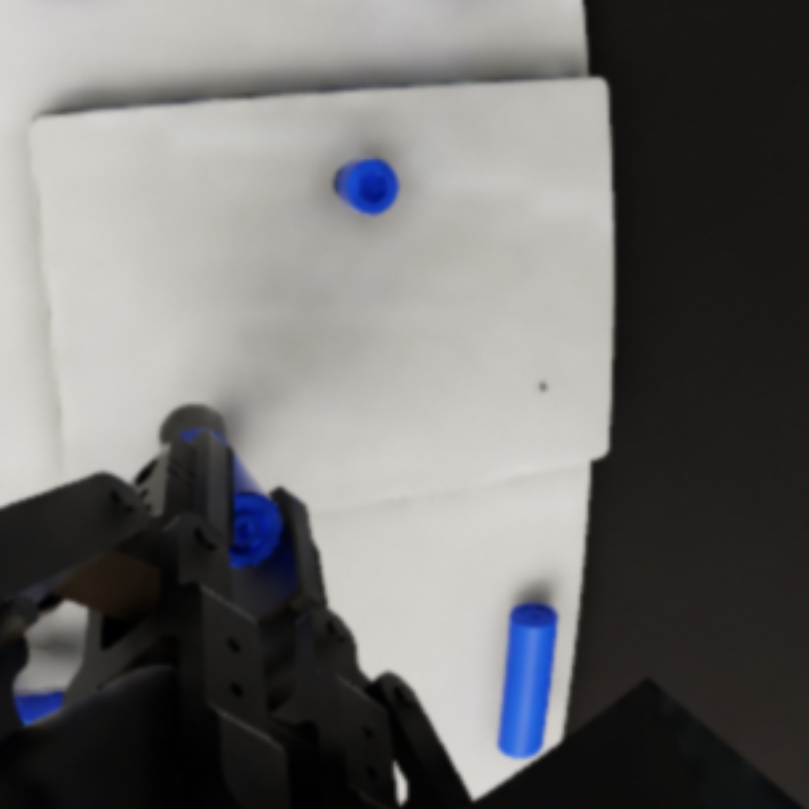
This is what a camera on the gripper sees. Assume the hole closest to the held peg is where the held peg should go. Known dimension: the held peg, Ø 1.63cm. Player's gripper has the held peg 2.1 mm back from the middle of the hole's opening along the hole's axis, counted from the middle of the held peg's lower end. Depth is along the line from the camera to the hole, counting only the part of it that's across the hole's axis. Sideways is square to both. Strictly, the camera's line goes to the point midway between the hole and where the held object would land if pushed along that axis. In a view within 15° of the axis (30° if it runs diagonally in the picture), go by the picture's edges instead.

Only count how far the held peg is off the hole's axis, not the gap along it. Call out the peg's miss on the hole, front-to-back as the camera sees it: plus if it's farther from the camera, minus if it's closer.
+5.0 mm
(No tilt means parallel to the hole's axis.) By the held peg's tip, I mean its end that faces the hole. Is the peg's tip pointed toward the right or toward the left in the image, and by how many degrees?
Toward the left, 3°
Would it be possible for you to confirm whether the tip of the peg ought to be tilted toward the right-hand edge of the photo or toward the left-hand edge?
It ought to be tilted toward the right-hand edge.
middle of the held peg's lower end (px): (197, 459)
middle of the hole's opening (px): (193, 436)
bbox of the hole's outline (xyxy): [159, 403, 227, 468]
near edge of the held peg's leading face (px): (183, 431)
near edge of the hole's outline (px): (179, 407)
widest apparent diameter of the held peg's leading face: 67 px
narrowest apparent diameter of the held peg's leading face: 61 px
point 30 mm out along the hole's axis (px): (215, 480)
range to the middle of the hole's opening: 24.5 cm
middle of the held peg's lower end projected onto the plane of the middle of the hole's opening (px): (196, 456)
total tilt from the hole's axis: 3 degrees
